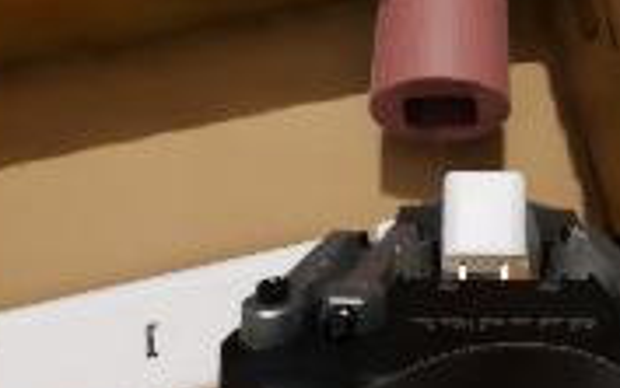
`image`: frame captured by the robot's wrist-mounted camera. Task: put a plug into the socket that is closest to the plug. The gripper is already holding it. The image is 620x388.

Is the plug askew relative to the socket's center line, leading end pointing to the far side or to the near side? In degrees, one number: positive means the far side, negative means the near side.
-2
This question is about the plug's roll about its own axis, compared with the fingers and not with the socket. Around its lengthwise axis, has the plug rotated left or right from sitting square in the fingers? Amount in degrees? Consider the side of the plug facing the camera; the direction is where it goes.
1 degree right
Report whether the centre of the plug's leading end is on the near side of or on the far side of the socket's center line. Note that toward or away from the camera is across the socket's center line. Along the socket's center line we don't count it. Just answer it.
near side
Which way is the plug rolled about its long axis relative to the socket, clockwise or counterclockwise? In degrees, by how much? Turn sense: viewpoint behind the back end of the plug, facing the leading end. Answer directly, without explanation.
4 degrees clockwise
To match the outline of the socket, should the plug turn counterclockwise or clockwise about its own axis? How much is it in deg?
4 degrees counterclockwise
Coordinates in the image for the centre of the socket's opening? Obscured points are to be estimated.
x=440, y=112
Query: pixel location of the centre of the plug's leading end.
x=483, y=181
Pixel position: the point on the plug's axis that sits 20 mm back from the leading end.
x=483, y=240
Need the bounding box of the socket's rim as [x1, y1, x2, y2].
[399, 95, 478, 128]
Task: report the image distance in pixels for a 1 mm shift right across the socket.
2.6
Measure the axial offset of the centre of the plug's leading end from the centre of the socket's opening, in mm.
32
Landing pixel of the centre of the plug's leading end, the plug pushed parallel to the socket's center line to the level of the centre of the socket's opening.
x=482, y=98
